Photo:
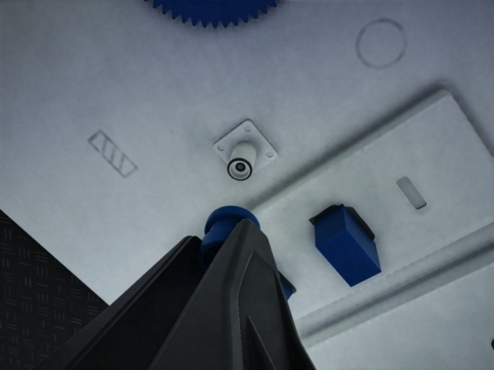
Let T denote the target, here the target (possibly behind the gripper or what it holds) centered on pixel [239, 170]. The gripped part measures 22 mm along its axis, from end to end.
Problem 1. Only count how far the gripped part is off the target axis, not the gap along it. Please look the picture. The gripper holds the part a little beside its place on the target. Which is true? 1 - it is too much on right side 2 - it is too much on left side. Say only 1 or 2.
1
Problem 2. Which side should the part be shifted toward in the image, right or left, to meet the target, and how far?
Left, 2.9 mm
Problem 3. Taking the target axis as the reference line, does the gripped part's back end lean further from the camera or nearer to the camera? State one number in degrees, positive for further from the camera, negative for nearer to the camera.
0.5
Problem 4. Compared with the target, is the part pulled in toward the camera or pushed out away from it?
Pulled in
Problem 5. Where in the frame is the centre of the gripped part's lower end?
(233, 227)
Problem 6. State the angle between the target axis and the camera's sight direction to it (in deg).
28.3°
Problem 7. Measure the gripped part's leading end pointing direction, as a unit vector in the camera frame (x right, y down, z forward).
[0.13, -0.49, 0.86]
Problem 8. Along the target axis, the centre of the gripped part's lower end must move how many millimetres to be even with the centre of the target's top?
35.0 mm
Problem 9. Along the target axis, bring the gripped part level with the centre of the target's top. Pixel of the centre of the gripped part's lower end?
(249, 168)
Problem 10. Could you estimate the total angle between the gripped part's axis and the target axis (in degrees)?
0.6°
